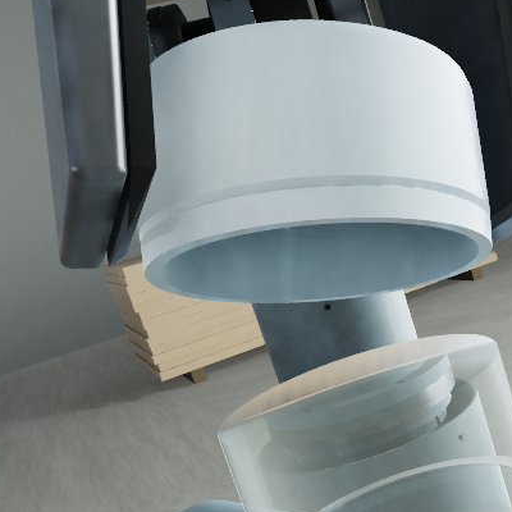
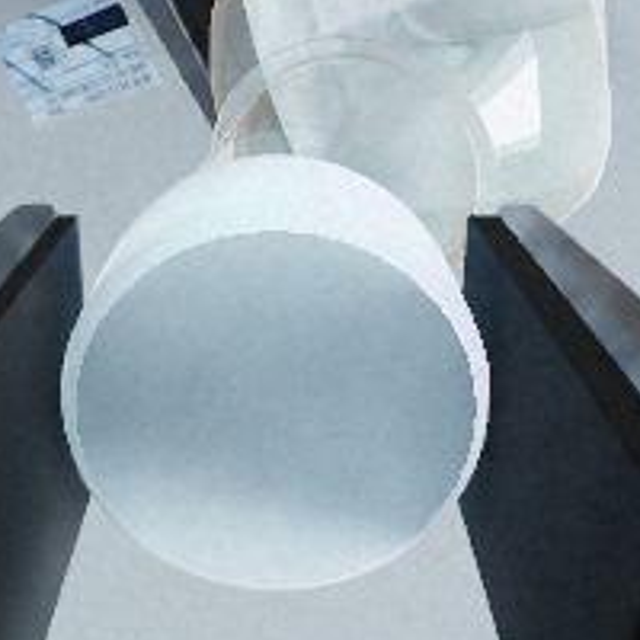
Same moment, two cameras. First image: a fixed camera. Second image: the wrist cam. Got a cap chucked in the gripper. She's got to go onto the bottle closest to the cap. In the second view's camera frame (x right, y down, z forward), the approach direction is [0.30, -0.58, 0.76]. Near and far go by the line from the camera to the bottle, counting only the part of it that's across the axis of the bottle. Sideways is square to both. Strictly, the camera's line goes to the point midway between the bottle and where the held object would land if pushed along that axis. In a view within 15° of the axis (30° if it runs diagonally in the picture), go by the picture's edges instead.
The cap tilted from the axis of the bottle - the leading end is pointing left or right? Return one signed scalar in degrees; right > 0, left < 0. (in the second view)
-10

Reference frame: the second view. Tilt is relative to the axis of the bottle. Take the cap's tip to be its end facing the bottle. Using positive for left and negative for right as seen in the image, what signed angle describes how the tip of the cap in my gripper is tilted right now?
10°

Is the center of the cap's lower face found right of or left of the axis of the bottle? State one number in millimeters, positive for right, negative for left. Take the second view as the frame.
0.4

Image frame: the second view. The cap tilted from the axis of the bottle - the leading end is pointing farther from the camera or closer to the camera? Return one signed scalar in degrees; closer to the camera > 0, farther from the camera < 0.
-21

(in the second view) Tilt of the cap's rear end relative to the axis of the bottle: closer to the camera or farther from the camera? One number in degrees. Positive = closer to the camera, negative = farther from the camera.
21
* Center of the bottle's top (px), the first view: (361, 383)
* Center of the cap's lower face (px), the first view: (327, 267)
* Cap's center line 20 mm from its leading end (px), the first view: (311, 100)
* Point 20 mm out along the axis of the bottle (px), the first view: (307, 217)
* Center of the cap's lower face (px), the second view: (276, 331)
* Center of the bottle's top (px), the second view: (311, 257)
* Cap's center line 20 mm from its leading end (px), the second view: (275, 422)
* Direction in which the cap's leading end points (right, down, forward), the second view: [0.00, -0.38, 0.93]
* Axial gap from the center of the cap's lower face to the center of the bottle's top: 14.1 mm
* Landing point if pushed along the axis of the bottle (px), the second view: (314, 259)
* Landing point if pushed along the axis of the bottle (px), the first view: (365, 382)

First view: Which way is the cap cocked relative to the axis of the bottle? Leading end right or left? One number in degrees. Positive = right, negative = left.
-12

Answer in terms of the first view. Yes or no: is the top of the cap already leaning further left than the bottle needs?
no
